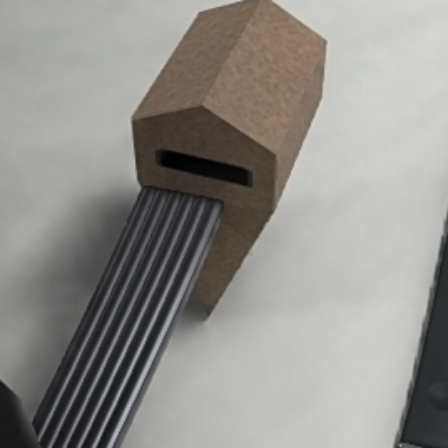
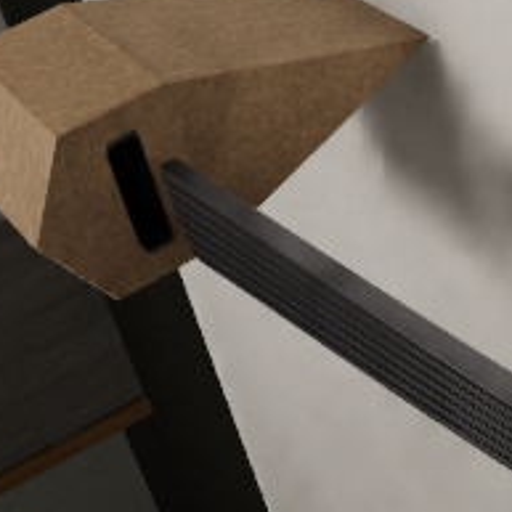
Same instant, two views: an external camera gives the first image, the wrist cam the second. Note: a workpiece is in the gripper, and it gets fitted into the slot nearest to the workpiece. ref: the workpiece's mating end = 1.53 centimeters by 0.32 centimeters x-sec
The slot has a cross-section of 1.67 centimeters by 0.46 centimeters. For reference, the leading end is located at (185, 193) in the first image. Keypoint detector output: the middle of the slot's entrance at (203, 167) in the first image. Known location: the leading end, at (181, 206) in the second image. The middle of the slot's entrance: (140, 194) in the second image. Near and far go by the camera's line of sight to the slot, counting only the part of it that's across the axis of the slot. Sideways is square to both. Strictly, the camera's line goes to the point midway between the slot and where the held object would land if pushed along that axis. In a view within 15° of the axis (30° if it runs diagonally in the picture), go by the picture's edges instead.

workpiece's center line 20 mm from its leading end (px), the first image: (143, 284)
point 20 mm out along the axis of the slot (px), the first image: (160, 250)
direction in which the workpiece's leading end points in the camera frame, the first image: [0.17, -0.69, 0.70]
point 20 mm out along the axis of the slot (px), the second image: (211, 259)
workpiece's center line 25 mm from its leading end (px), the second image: (289, 279)
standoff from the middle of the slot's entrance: 3.9 mm
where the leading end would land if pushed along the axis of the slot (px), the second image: (167, 195)
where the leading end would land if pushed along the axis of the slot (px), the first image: (193, 178)

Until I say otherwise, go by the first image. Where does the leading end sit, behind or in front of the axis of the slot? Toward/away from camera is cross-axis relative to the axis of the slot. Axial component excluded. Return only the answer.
behind

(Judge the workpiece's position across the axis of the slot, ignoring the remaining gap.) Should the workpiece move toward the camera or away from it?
toward

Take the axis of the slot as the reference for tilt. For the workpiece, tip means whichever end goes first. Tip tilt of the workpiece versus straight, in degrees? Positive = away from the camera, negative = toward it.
-3°

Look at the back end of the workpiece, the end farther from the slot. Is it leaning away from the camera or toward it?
Away

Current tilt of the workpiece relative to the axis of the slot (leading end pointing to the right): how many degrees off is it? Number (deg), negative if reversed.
-2

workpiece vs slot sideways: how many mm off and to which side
0.8 mm, left

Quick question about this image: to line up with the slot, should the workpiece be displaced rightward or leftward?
It should be displaced rightward.
